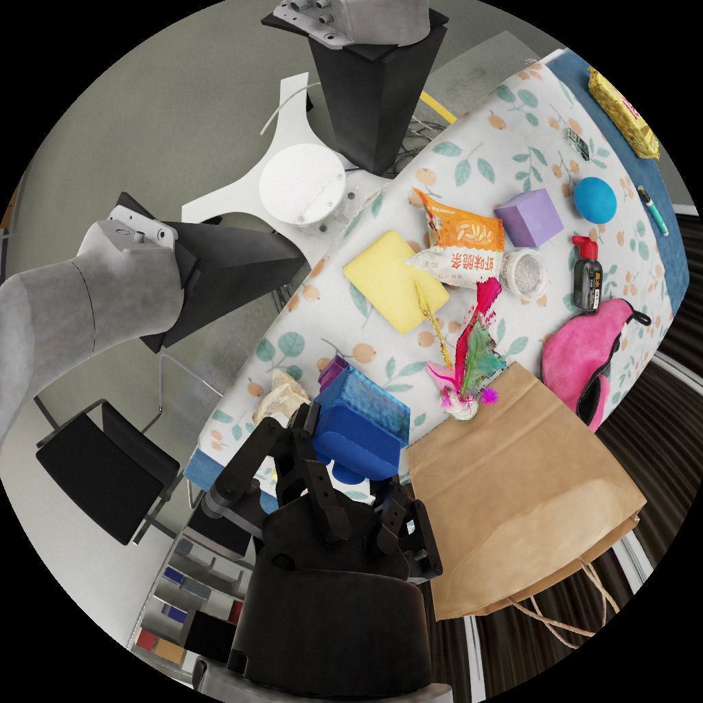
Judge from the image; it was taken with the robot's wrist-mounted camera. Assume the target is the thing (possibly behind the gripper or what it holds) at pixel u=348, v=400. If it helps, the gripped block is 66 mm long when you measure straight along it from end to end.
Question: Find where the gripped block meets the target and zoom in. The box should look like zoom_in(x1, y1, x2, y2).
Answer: zoom_in(250, 310, 450, 510)
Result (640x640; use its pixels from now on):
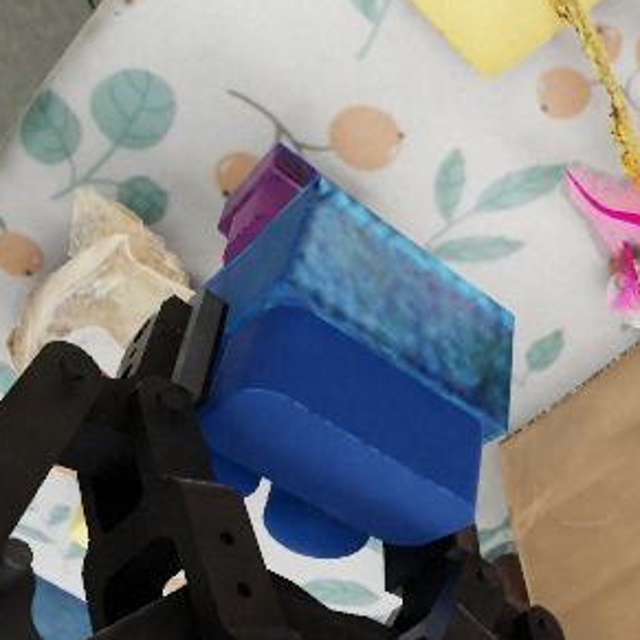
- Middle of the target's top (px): (315, 289)
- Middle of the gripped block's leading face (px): (344, 311)
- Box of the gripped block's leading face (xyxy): [185, 172, 517, 415]
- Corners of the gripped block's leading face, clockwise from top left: (185, 302), (320, 172), (517, 316), (362, 415)
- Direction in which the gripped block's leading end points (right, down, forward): [0.20, -0.55, 0.81]
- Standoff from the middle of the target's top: 34 mm
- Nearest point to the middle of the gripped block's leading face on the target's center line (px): (309, 358)
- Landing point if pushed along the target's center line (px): (347, 245)

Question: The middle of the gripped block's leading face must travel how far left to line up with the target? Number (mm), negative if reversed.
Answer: 8

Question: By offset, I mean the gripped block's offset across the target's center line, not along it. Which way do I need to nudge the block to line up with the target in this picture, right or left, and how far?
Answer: Left, 8 mm

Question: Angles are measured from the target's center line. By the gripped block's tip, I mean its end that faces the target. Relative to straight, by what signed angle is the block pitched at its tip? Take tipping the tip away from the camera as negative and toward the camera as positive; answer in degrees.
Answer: +12.5°

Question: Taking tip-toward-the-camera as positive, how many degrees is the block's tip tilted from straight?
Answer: 12.5 degrees

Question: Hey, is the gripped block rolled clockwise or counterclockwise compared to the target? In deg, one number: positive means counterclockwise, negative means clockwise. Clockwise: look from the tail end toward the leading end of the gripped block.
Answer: 1.0

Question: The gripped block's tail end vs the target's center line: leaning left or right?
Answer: Left

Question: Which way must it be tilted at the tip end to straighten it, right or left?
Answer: left

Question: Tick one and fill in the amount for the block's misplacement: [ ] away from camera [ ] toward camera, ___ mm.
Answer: Toward camera, 16 mm

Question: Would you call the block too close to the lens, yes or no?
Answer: Yes
